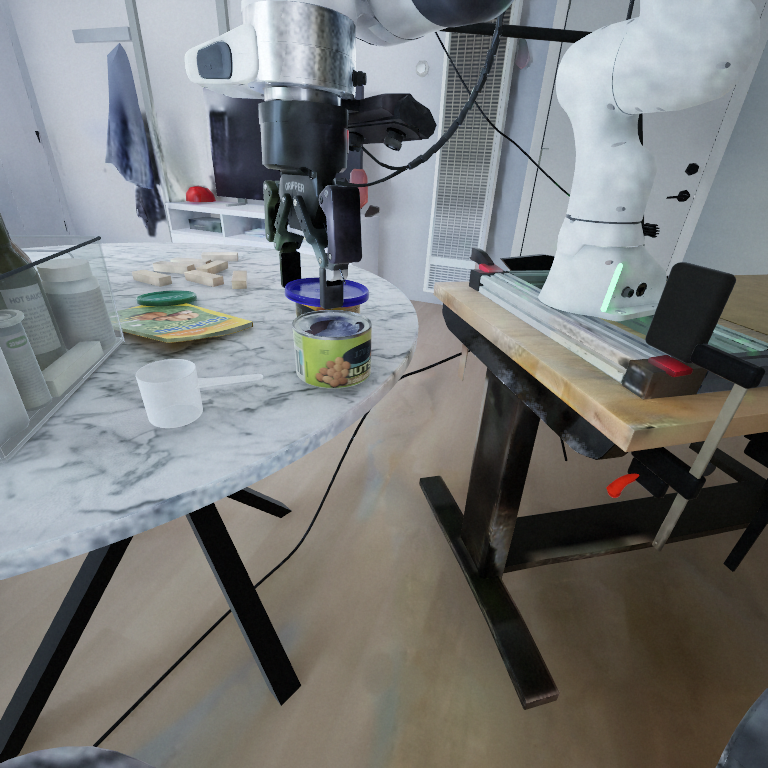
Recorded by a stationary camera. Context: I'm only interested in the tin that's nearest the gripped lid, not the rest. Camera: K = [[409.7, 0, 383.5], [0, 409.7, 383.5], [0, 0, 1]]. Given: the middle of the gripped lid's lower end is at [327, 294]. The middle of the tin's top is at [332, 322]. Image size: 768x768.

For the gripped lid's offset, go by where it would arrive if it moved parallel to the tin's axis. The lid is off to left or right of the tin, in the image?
Left
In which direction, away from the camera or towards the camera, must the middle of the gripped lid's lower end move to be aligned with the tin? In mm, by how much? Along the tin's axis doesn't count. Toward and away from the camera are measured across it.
Can't tell exactly from this view: probably between 12.0 mm towards and 2.0 mm away. I'd look again from closer, or from another side.
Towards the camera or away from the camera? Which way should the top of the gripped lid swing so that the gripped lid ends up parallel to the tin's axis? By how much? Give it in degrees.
0°
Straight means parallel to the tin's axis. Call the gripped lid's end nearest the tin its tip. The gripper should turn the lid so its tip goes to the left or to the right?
So the tip goes to the right.
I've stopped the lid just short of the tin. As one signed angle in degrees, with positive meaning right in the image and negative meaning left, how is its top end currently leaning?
2°
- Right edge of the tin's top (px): [372, 322]
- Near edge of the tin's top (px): [332, 337]
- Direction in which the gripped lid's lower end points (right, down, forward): [-0.08, 0.88, 0.47]
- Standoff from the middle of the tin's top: 29.6 mm
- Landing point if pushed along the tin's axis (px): [328, 321]
